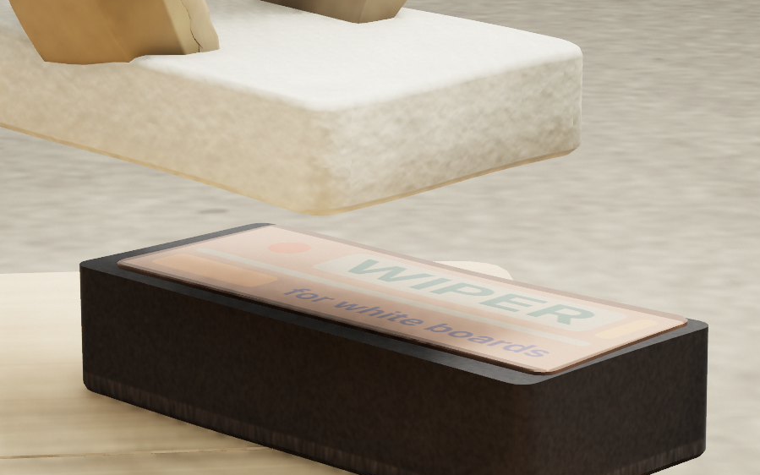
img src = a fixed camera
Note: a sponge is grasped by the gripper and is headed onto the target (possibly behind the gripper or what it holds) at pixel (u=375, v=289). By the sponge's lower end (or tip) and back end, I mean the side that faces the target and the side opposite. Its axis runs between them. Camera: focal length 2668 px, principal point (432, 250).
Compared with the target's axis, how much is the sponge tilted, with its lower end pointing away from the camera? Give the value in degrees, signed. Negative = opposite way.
3
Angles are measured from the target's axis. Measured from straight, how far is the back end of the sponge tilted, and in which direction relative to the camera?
3°, toward the camera
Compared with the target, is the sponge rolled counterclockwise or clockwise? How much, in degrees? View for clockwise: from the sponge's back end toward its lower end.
Counterclockwise, 2 degrees
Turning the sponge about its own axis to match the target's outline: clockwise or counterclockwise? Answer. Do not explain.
Clockwise
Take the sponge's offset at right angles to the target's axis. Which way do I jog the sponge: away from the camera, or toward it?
away
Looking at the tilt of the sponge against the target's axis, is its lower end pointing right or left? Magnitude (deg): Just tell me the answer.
Left, 1 degree
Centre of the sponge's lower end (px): (239, 125)
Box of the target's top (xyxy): [82, 226, 684, 369]
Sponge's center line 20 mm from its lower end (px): (240, 24)
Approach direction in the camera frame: [0.00, 0.97, 0.24]
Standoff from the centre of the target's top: 0.0382 m
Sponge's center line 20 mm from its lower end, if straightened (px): (238, 23)
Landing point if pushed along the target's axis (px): (242, 315)
